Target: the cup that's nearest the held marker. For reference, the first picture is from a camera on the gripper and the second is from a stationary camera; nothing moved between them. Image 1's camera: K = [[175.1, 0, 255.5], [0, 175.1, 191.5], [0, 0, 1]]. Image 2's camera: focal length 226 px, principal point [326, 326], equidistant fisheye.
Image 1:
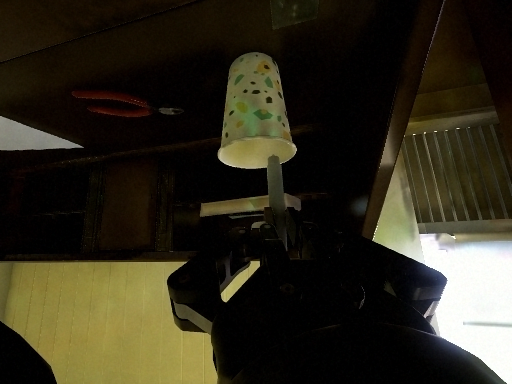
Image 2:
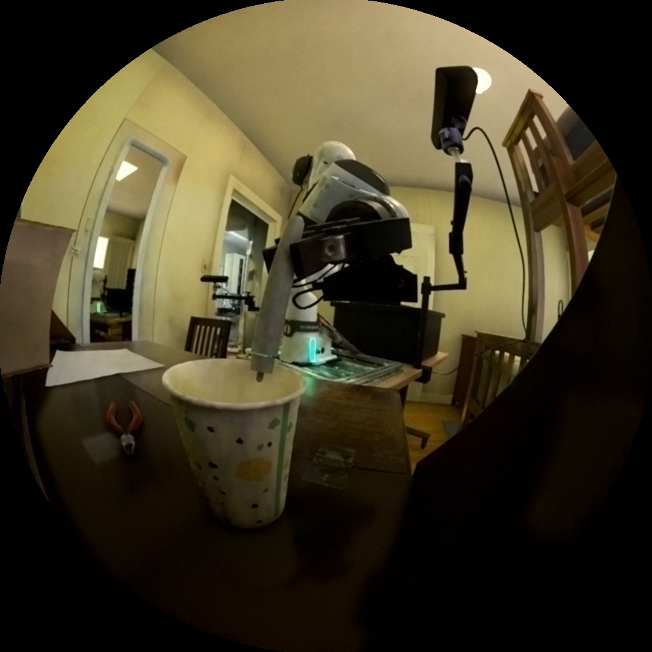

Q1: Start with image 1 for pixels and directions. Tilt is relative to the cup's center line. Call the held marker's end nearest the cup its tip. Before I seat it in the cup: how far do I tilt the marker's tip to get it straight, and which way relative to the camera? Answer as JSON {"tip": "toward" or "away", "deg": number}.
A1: {"tip": "toward", "deg": 15}
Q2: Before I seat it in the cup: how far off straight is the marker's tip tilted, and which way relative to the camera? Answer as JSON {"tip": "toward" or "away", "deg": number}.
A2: {"tip": "away", "deg": 15}
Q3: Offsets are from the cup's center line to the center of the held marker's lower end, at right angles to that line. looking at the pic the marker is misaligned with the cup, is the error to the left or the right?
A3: to the right
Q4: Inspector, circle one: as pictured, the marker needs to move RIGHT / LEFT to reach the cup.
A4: Left
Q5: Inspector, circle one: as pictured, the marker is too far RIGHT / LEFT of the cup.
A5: Right
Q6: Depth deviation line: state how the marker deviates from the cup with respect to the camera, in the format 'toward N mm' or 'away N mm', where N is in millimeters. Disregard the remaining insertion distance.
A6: toward 1.5 mm
